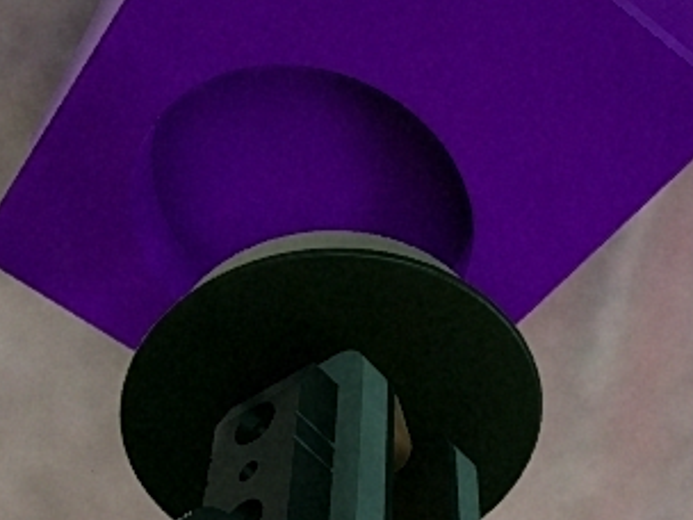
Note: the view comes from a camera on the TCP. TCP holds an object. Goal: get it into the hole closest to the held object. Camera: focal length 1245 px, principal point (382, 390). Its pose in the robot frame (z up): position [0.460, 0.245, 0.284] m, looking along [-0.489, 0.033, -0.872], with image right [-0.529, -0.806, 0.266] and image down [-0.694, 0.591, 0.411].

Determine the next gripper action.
Swing the object's back end 11° to the left and 3° away from the viewer, pivoting on its leading end. Shift the object 11.4 mm to the left and 3.3 mm away from the viewer. Then push it straight in.

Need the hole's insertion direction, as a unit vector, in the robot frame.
[0.00, -0.46, -0.89]

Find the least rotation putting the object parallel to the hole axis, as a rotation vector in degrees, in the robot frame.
[-10, 5, -3]

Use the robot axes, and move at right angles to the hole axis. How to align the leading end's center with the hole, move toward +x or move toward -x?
+x

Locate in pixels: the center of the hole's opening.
(300, 226)

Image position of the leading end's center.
(330, 369)

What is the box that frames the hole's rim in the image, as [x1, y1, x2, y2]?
[130, 64, 472, 363]

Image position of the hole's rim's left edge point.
(132, 174)

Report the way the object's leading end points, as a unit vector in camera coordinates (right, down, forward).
[-0.07, -0.64, 0.77]

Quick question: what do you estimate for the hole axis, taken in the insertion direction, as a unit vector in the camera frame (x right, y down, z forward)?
[0.13, -0.64, 0.76]

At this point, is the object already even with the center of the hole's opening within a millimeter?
No

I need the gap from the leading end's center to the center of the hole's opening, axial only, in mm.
38.6 mm

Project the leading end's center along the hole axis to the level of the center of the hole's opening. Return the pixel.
(366, 231)
